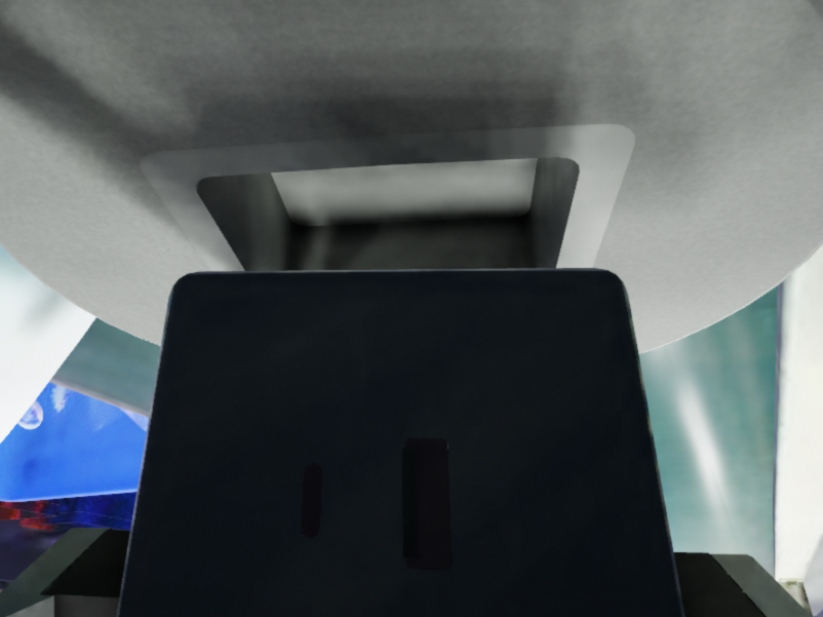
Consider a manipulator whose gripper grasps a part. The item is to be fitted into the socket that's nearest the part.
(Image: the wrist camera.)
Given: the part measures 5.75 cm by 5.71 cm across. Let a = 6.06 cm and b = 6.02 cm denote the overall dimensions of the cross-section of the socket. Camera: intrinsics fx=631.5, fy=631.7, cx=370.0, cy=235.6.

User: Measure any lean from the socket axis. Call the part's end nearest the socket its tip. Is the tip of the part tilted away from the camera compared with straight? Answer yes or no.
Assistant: no

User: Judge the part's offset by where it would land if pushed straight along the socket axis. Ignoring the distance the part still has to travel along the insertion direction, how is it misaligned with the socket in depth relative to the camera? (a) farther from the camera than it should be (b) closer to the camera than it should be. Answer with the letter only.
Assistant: b

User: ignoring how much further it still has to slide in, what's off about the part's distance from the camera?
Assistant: it's too close

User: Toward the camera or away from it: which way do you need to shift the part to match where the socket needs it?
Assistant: Away
